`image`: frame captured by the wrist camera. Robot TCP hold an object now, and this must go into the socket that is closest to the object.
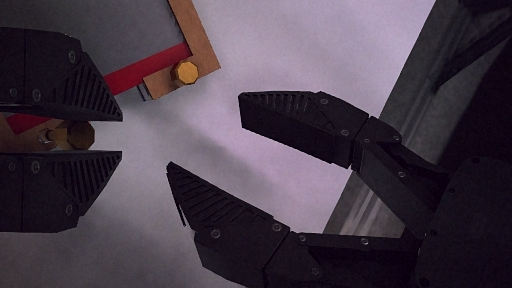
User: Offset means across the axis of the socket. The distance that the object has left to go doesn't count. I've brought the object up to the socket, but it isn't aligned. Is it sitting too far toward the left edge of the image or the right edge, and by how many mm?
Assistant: The left edge, 2.0 mm

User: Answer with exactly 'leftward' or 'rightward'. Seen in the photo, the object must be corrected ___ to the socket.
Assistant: rightward
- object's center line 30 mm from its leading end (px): (75, 135)
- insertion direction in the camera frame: [-0.49, -0.05, 0.87]

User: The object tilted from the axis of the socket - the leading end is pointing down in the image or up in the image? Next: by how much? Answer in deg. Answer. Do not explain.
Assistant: down, 1°
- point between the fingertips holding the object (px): (94, 135)
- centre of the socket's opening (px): (46, 136)
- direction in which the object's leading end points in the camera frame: [-0.82, -0.01, 0.57]

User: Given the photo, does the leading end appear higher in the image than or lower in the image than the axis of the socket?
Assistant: higher

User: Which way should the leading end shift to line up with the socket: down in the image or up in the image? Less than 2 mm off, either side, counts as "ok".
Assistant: ok
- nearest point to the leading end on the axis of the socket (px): (47, 137)
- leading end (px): (43, 135)
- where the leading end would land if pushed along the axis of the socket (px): (42, 134)

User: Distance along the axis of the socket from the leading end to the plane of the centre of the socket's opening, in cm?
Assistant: Hard to tell from nearly end-on: probably 0.00 to 1.70 cm. A look from the side would settle it.
